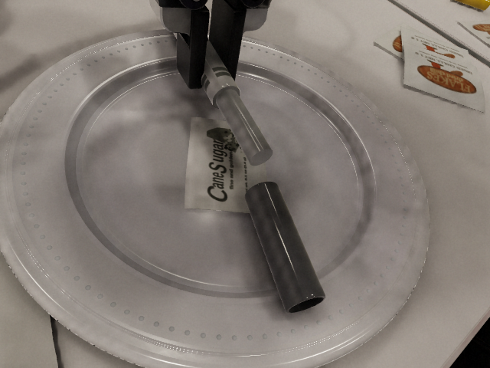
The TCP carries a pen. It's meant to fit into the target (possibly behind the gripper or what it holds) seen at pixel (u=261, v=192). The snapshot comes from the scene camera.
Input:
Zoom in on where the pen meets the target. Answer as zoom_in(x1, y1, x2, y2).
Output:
zoom_in(180, 40, 360, 220)
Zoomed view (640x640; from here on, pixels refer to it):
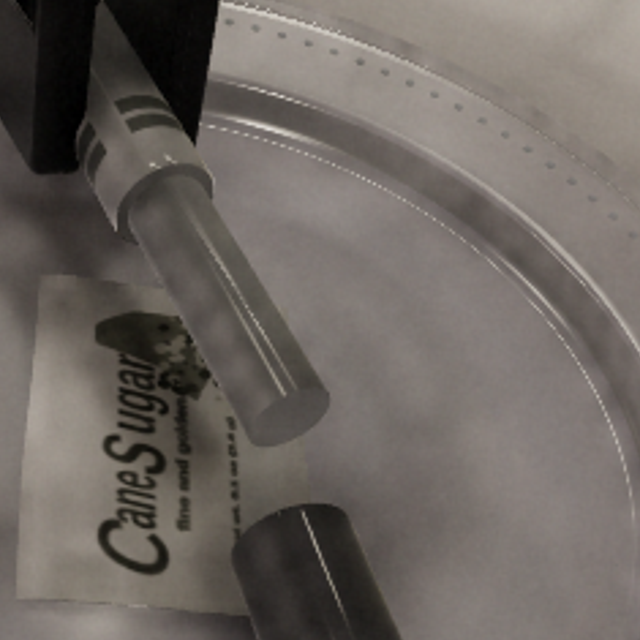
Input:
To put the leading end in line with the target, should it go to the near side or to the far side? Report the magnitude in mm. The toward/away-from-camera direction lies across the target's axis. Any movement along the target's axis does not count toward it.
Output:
far side, 3.9 mm
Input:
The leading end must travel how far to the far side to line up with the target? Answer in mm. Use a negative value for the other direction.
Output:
3.9
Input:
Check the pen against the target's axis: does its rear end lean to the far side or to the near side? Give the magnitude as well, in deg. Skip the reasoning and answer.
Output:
near side, 10°
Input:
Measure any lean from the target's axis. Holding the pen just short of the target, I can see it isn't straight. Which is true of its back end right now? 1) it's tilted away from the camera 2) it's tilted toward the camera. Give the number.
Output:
2
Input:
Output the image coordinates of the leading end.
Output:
[289, 418]
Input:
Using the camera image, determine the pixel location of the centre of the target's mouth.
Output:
[290, 543]
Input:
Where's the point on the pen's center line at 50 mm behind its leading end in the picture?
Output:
[124, 135]
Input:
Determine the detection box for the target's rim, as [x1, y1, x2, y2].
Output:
[232, 503, 348, 579]
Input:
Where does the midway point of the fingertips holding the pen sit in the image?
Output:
[91, 131]
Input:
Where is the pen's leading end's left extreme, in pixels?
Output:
[248, 440]
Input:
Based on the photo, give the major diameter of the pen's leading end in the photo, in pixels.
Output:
92 px
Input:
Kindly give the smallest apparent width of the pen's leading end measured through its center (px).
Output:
42 px
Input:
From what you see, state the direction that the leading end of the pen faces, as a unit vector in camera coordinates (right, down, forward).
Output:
[0.43, 0.80, -0.42]
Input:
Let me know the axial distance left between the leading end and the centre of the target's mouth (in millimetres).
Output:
13.5 mm
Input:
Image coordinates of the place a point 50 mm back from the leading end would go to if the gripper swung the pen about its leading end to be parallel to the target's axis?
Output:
[179, 163]
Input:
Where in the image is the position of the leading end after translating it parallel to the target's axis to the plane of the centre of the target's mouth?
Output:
[328, 507]
